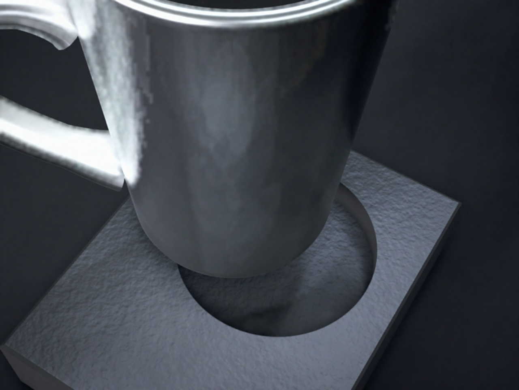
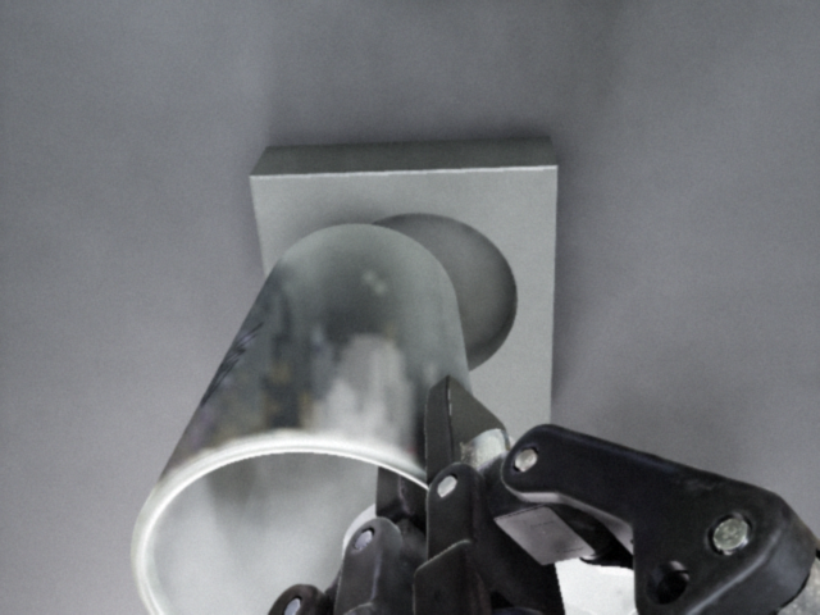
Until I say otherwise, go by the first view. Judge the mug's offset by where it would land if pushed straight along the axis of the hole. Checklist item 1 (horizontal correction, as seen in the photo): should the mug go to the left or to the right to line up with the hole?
Right
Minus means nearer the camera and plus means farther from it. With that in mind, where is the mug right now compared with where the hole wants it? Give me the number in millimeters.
+14 mm
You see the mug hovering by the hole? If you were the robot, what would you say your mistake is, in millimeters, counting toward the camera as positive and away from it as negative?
-14 mm
